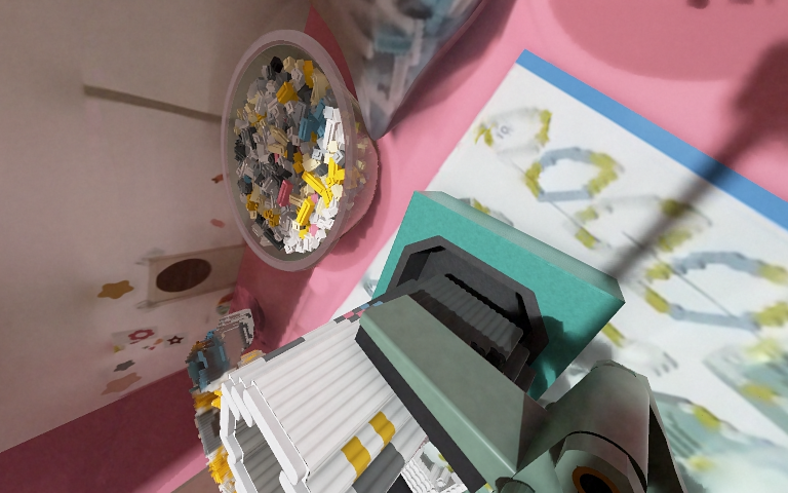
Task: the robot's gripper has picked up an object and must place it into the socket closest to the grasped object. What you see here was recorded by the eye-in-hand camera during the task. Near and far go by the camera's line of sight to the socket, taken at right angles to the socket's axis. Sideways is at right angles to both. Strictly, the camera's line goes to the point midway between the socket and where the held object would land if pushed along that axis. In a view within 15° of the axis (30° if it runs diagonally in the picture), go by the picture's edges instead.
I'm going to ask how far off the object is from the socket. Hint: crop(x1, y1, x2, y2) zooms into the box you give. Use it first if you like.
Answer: crop(250, 143, 600, 493)
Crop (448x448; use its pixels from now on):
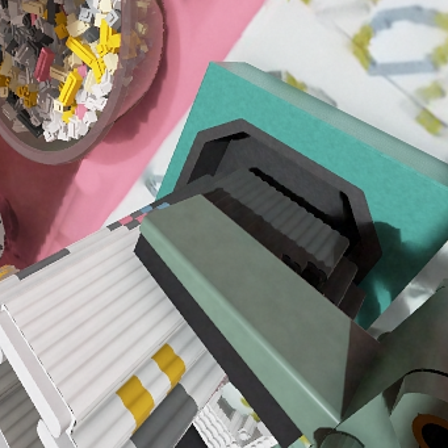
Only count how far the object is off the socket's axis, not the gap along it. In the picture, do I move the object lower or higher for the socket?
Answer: Move it higher in the picture.
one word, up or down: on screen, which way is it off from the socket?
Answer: down
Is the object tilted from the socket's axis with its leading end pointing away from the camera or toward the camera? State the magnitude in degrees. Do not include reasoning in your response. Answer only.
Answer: Toward, 3°
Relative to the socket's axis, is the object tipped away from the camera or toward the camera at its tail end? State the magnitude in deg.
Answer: Away, 3°
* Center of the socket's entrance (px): [257, 219]
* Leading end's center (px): [259, 254]
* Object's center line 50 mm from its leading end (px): [191, 324]
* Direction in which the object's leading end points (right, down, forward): [0.62, -0.18, 0.77]
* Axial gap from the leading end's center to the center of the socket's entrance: 7.4 mm
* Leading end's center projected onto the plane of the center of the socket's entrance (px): [266, 247]
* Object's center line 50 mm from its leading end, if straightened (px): [197, 322]
